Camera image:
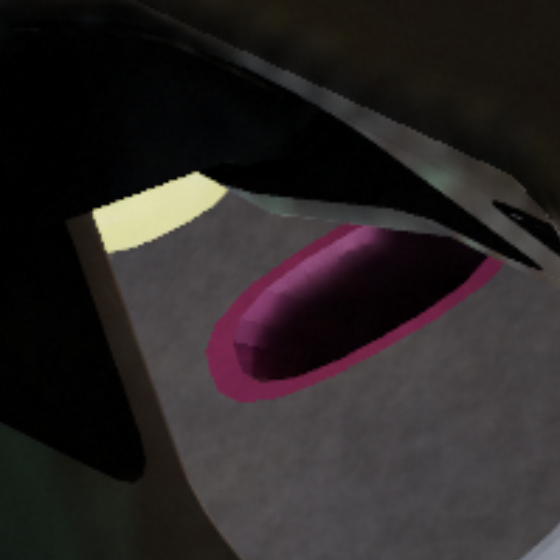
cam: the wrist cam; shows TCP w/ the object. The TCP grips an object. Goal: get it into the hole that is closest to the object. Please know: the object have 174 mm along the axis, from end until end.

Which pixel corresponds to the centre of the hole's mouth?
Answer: (362, 286)
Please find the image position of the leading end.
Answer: (176, 214)
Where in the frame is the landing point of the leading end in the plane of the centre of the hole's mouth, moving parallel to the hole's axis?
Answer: (332, 260)
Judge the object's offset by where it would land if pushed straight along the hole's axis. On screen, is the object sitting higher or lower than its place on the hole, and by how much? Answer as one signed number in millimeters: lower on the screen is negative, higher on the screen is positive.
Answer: +1.3 mm
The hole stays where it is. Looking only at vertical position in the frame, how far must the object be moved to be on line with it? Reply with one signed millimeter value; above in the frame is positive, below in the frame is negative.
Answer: -1.3 mm
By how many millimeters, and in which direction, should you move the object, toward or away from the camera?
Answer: 3.3 mm toward the camera
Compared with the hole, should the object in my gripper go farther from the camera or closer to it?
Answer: It should go closer to the camera.
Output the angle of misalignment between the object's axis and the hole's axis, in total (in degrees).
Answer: 11
